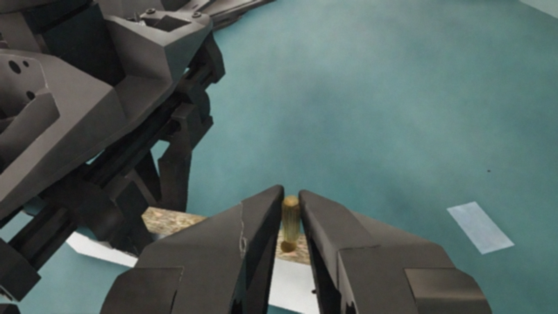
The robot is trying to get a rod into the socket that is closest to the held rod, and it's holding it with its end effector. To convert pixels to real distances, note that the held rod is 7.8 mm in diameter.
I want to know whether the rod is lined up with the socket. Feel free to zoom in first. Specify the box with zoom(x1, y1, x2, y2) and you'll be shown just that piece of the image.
zoom(250, 170, 350, 270)
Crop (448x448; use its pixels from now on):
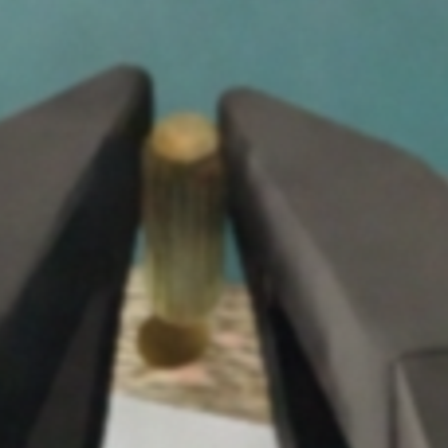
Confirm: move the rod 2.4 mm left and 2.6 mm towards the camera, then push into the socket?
Not yet. That move goes the wrong way. Tilt the rod's top 14° left and 6° away from the camera, pivoting on its bottom. Move the rod 2.4 mm left and 2.6 mm away from the camera. Then slide it straight in.
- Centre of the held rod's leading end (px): (183, 301)
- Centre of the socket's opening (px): (173, 337)
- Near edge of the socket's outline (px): (185, 367)
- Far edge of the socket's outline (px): (161, 309)
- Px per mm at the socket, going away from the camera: 7.8
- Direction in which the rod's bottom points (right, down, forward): [0.01, 0.74, 0.67]
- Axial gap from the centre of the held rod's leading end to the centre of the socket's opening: 7.8 mm
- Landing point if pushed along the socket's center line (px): (202, 347)
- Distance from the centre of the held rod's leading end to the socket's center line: 3.5 mm
